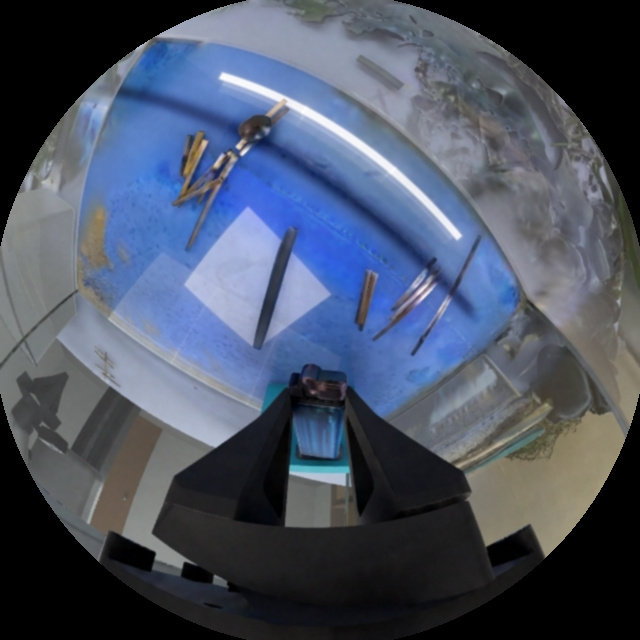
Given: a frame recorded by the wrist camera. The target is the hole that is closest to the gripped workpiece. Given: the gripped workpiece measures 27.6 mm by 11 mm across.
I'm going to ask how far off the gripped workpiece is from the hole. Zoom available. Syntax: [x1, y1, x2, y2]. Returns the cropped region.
[270, 360, 390, 480]
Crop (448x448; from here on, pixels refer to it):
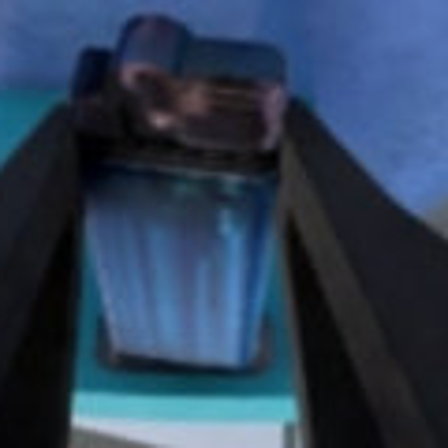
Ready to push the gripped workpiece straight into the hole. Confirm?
No. Turn the gripped workpiece 7 degrees counterclockwise, as seen from its tail end. Then push it straight in.
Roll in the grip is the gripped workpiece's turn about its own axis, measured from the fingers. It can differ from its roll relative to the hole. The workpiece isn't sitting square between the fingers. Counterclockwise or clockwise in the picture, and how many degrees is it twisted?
Clockwise, 10°
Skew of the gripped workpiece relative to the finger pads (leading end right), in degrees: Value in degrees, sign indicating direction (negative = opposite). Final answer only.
0
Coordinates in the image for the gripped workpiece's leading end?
(183, 340)
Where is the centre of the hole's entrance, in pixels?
(185, 342)
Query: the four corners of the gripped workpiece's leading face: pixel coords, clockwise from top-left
(120, 308), (255, 326), (249, 372), (110, 353)
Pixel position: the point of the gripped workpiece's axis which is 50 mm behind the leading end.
(180, 209)
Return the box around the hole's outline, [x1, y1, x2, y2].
[109, 312, 259, 369]
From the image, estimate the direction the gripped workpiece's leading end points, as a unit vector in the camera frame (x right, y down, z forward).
[0.01, 0.83, 0.55]
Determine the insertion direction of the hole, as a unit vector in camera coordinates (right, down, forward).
[0.01, 0.84, 0.55]
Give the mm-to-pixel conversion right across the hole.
5.2
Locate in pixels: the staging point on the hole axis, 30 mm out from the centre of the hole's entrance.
(182, 272)
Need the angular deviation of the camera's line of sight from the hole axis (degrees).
23 degrees
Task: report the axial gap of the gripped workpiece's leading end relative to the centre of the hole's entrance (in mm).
1.3 mm
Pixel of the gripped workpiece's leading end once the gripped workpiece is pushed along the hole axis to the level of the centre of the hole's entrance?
(183, 343)
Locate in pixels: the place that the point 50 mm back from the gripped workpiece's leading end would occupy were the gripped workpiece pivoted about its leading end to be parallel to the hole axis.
(177, 207)
